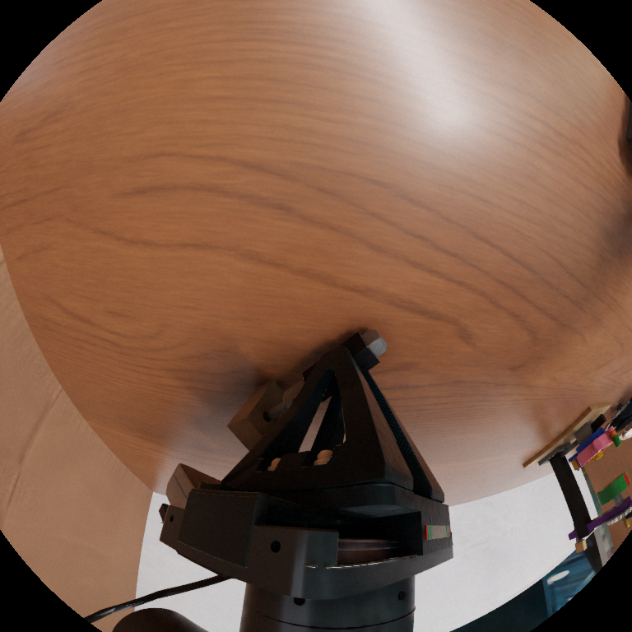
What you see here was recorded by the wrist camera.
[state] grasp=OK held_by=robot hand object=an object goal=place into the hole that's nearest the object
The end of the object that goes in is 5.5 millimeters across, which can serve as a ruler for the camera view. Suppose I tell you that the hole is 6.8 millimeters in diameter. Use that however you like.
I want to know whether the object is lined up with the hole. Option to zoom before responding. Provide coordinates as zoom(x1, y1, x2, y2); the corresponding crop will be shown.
zoom(210, 370, 310, 470)
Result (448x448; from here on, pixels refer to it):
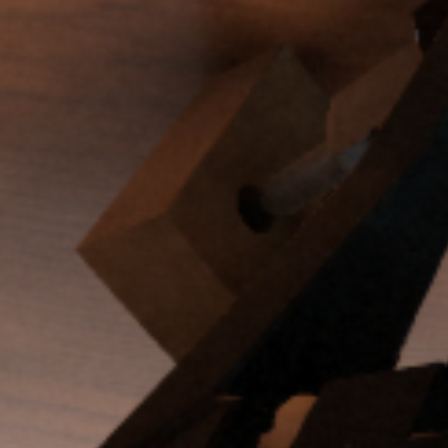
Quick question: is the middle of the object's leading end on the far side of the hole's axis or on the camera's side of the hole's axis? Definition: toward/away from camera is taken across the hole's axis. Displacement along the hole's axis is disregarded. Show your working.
Leading end at (266, 206), hole at (255, 208)
Gap along the axis ≈ 0.6 mm
Pushed straight in, it lands at (263, 207)
Its miss has a component of 7.5 px away from the camera
Scale that way ≈ 4.82 px/mm
Offset = 7.5 / 4.82 = 1.6 mm
Answer: Far side
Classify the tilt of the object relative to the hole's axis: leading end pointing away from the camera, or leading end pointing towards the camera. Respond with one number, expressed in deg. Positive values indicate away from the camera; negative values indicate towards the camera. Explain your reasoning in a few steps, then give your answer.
If it were straight, the object would be seen about 51° from end-on
It's seen about 59° from end-on
Its tail end leans 59 - 51 = 8° away from the camera, so its leading end points towards the camera
Answer: -8
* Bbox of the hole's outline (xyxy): [236, 183, 273, 233]
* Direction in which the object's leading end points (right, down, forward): [-0.77, 0.61, 0.18]
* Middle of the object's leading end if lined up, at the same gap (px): (258, 207)
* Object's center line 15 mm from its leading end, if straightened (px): (352, 170)
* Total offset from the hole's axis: 1.6 mm
